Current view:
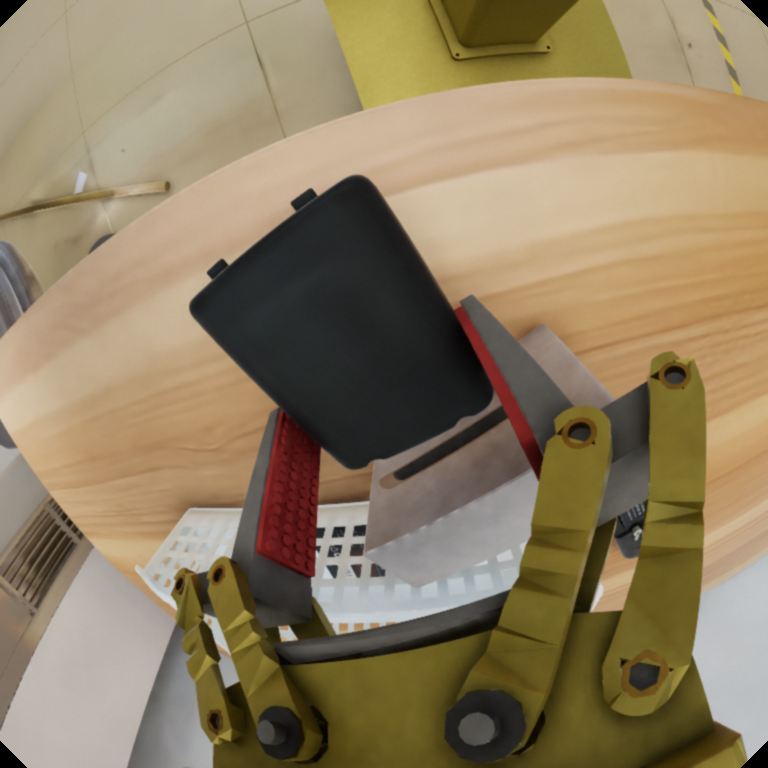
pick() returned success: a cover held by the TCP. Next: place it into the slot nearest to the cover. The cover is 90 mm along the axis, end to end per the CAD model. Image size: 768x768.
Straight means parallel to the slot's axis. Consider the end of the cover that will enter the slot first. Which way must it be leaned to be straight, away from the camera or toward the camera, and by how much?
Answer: Toward the camera, 11.1°

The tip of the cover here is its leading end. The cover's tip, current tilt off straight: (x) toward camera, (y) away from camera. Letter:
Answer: y

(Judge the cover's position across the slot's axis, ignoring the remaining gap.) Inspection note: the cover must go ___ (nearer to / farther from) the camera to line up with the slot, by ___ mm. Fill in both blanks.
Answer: Farther from, 3 mm

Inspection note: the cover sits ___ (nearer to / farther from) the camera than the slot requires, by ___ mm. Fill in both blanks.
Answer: Nearer to, 3 mm

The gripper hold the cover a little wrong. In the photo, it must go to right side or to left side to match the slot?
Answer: Right side

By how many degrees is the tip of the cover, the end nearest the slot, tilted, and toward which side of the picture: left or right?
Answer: 4.4° to the left

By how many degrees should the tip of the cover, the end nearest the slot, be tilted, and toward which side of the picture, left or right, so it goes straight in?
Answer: 4.4° to the right

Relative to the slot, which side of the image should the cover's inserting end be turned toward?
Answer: Right
